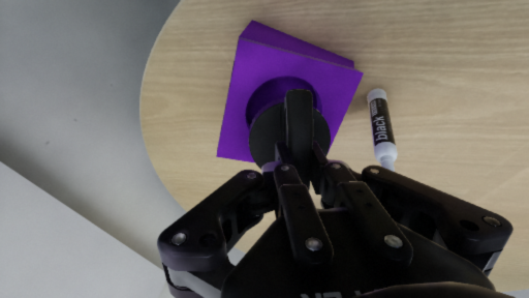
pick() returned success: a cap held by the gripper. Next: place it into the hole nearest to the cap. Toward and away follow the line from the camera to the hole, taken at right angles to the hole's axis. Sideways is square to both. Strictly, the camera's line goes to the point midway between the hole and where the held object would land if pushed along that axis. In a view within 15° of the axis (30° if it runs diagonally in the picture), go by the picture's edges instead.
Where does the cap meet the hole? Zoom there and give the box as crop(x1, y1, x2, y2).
crop(190, 20, 410, 240)
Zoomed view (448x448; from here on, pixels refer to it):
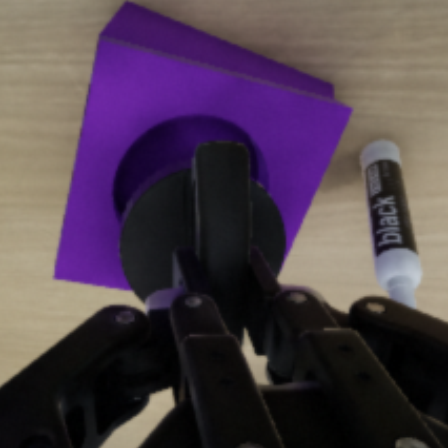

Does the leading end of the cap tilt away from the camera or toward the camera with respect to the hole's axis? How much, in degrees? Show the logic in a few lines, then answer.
If it were straight, the cap would be seen about 30° from end-on
It's seen about 18° from end-on
Its rear end leans 30 - 18 = 12° toward the camera, so its leading end points away from the camera
Answer: away, 12 degrees

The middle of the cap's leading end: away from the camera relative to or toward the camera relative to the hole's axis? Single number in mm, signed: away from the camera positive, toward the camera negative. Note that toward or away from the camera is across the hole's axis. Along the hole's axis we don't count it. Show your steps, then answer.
Leading end at [196, 236], hole at [191, 194]
Gap along the axis ≈ 12.4 mm
Pushed straight in, it lands at [191, 224]
Its miss has a component of 27.3 px away from the camera
Scale that way ≈ 1.95 px/mm
Offset = 27.3 / 1.95 = 14.0 mm
Answer: +14.0

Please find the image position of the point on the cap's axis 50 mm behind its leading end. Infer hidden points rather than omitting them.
[216, 275]

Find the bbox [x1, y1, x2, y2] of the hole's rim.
[112, 114, 268, 262]

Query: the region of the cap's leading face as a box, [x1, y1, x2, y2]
[119, 157, 273, 306]

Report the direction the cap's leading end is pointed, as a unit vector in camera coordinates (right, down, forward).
[-0.05, -0.33, 0.94]

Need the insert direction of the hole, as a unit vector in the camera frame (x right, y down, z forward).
[-0.11, -0.50, 0.86]

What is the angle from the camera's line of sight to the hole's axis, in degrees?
25 degrees

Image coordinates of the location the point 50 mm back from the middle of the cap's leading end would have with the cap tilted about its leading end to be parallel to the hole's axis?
[222, 299]

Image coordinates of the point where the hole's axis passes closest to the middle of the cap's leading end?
[196, 205]

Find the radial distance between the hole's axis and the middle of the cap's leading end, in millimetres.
15.0 mm
